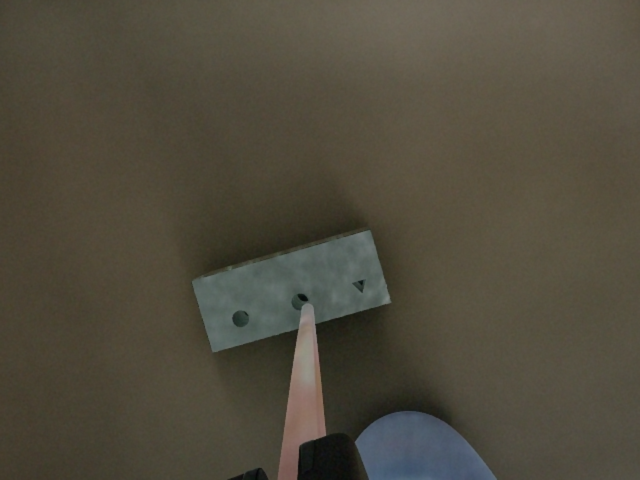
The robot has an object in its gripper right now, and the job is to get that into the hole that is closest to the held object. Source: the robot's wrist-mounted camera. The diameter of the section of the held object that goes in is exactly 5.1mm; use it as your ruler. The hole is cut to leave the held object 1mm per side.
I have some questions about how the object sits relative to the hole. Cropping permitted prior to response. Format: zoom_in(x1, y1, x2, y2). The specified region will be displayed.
zoom_in(260, 250, 360, 350)
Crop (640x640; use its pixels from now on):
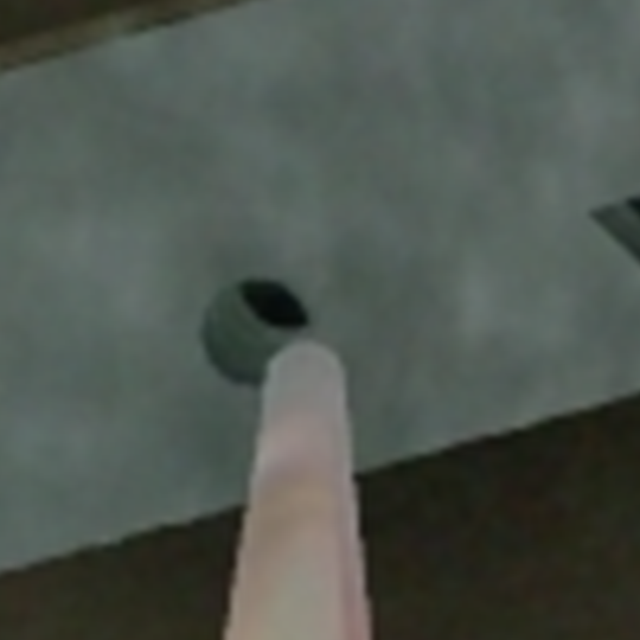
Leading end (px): [305, 375]
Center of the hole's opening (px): [255, 333]
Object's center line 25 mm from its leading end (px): [303, 436]
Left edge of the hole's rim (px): [200, 332]
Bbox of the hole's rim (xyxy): [201, 279, 309, 387]
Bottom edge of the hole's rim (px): [255, 387]
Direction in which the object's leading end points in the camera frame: [-0.02, -0.04, 1.00]
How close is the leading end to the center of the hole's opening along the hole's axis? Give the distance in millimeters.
Unclear when looking along the axis: roughly 1 to 30 mm. A side view would settle it.
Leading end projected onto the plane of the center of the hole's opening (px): [313, 358]
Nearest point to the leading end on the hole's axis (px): [245, 349]
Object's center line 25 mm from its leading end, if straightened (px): [270, 442]
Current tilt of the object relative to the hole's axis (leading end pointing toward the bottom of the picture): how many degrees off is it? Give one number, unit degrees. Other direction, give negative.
1
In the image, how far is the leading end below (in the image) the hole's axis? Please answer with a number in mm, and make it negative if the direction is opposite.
1.6
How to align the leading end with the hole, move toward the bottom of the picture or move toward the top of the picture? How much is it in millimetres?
Up, 1.6 mm
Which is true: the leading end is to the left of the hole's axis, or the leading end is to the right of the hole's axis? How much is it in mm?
Right, 3.8 mm
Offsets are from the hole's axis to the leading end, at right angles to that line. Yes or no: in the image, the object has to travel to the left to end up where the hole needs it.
Yes
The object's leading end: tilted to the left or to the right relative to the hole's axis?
Left
